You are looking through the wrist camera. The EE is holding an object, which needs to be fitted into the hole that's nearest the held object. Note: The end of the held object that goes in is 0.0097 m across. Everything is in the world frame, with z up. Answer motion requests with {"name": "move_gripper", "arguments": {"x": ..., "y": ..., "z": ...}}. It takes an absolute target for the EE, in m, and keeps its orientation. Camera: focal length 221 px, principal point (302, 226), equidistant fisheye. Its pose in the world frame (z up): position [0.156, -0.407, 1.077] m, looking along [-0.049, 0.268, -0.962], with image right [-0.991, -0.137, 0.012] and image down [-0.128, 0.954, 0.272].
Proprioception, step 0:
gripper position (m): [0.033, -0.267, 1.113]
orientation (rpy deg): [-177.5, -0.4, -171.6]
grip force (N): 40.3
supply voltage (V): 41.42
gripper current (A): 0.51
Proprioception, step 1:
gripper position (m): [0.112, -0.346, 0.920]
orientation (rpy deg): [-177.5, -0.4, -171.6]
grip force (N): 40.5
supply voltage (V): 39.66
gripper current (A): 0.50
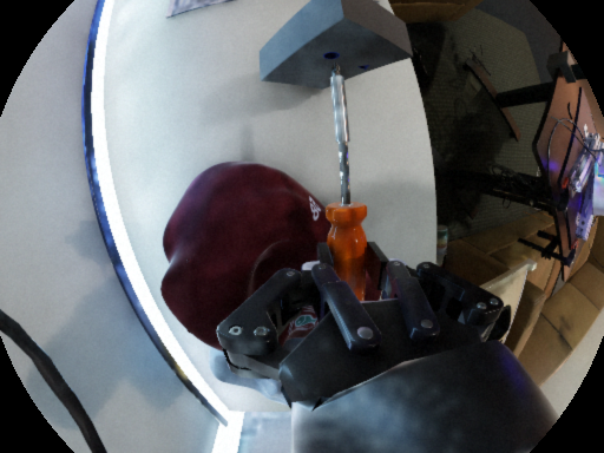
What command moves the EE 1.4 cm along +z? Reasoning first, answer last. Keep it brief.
Now at [0.112, -0.346, 0.920]
Move by [0.000, 0.000, 0.014]
x: 0.112 + 0.000 = 0.112
y: -0.346 + 0.000 = -0.346
z: 0.920 + 0.014 = 0.934
So: {"name": "move_gripper", "arguments": {"x": 0.112, "y": -0.346, "z": 0.934}}
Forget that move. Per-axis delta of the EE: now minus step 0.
[0.079, -0.079, -0.193]
